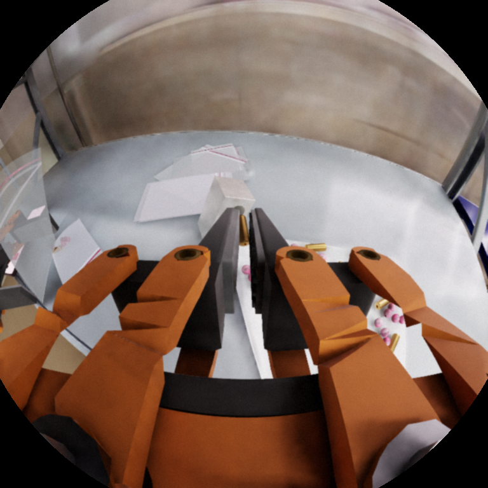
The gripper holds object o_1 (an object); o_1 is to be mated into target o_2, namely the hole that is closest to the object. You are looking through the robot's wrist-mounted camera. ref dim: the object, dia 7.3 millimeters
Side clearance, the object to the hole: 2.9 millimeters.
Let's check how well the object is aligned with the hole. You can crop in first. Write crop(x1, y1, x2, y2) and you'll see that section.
crop(190, 150, 300, 260)
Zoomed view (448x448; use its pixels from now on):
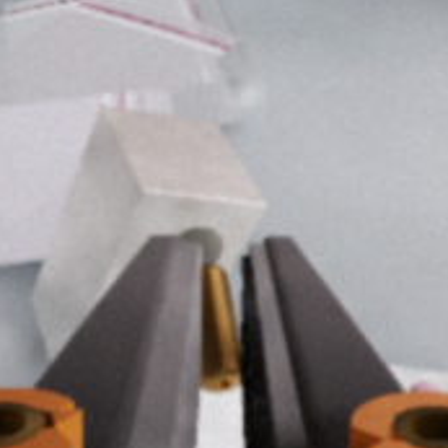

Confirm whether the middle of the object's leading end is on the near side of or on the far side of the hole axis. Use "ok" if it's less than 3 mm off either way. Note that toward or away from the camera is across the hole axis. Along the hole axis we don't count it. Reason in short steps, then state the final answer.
Leading end at (203, 274), hole at (190, 254)
Gap along the axis ≈ 17.0 mm
Pushed straight in, it lands at (170, 207)
Its miss has a component of 50.8 px to the near side
Scale that way ≈ 3.85 px/mm
Offset = 50.8 / 3.85 = 13.2 mm
So: near side

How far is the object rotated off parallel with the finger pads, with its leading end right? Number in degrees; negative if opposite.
-9
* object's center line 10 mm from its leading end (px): (213, 329)
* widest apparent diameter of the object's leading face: 46 px
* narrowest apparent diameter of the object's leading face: 25 px
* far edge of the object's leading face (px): (210, 286)
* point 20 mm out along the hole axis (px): (229, 333)
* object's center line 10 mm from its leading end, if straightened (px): (226, 320)
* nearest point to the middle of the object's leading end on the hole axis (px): (223, 320)
